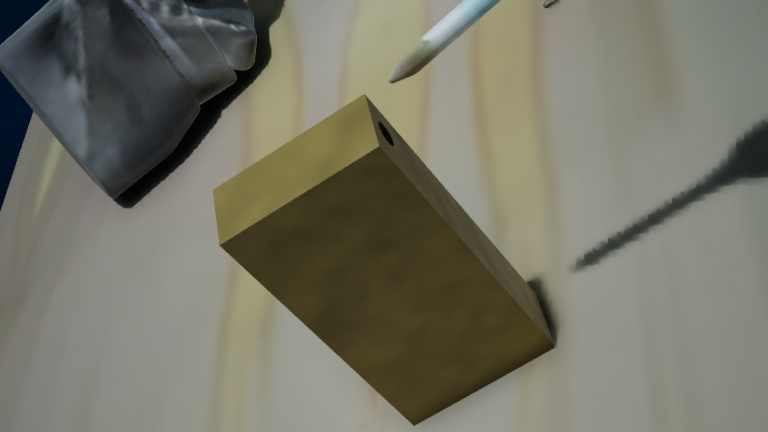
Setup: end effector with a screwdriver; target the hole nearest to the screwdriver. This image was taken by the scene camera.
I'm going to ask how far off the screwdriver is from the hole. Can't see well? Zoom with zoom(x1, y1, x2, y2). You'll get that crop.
zoom(310, 0, 510, 200)
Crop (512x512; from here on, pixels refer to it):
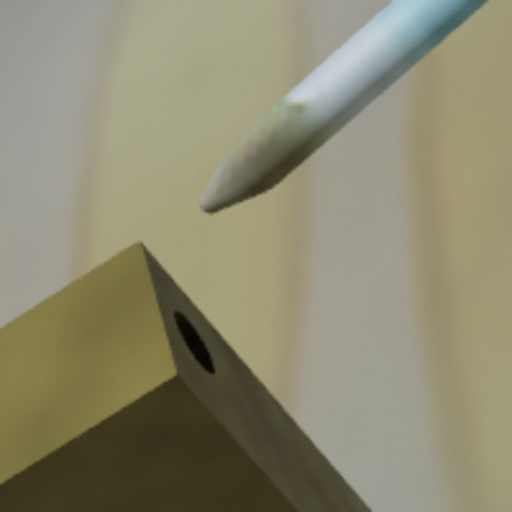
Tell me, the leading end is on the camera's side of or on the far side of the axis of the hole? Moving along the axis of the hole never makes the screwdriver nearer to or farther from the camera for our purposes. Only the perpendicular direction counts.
camera's side
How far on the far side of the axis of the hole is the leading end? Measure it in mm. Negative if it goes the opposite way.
-2
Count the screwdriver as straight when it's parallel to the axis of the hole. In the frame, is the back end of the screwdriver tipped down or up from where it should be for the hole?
up
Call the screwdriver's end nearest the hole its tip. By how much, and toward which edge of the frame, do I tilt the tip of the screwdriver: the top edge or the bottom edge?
10° toward the top edge
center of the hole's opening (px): (194, 342)
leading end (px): (203, 209)
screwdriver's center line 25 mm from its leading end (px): (408, 23)
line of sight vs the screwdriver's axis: 77°
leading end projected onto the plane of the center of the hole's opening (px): (132, 254)
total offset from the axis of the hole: 10 mm
